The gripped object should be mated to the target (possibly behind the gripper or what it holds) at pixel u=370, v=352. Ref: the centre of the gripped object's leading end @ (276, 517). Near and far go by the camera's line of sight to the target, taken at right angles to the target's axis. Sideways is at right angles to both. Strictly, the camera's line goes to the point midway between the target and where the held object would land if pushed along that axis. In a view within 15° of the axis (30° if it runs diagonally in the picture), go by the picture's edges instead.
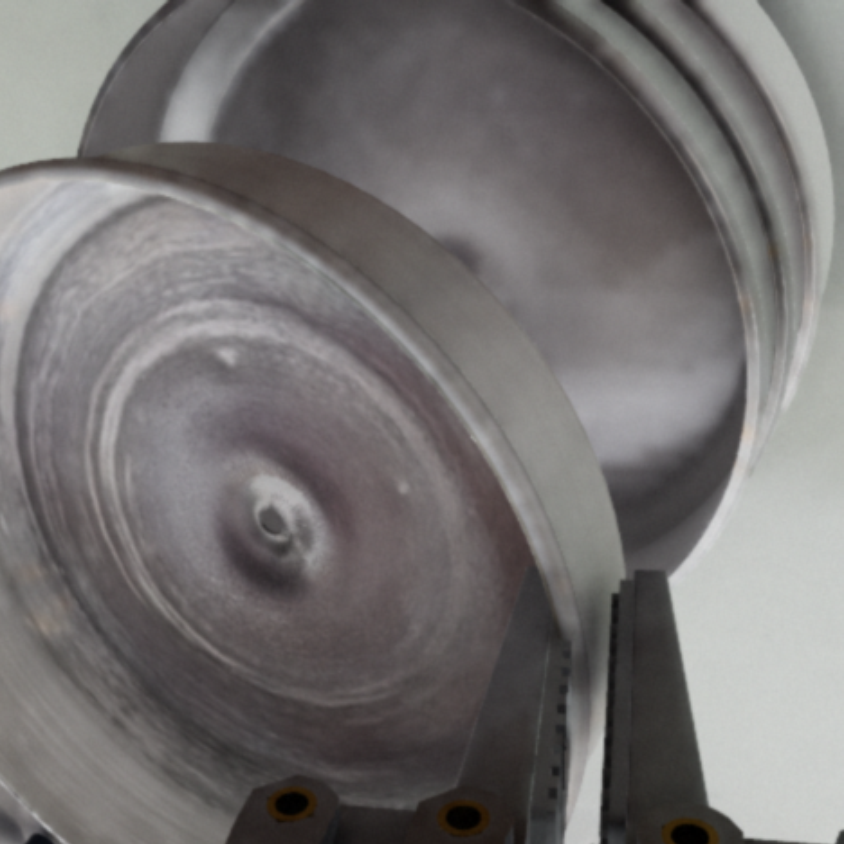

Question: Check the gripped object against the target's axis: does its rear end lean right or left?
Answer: left
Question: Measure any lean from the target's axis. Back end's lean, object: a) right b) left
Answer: b
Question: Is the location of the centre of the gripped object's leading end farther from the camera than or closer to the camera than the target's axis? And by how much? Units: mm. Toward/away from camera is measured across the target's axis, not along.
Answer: 16.2 mm farther
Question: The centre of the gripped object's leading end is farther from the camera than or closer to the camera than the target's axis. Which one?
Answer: farther
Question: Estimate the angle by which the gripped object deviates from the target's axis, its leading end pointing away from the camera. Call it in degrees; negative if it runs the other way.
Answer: +4
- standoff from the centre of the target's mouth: 36.5 mm
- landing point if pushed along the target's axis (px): (362, 428)
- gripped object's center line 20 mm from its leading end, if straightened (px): (222, 573)
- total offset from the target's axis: 19.0 mm
